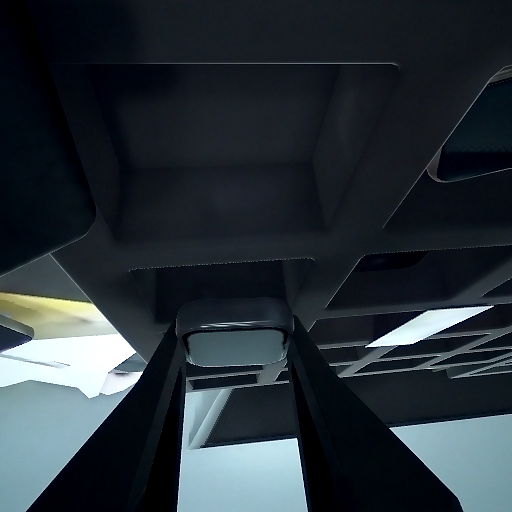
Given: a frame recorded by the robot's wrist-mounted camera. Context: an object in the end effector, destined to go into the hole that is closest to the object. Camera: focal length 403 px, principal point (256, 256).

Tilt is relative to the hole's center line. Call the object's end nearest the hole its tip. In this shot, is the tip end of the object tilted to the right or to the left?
It's tilted to the right.

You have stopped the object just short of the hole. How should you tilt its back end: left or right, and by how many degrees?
Right, 3°

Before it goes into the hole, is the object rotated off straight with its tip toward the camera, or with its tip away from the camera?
It's rotated with its tip away from the camera.

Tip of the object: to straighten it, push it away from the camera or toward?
Toward

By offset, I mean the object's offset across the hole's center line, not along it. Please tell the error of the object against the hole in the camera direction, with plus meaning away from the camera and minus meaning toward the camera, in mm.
-10.3 mm

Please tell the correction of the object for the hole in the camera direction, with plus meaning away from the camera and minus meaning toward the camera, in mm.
+10.3 mm

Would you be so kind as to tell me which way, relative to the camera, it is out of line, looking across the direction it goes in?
Toward the camera

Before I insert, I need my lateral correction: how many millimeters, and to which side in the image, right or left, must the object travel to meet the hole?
3.8 mm, left
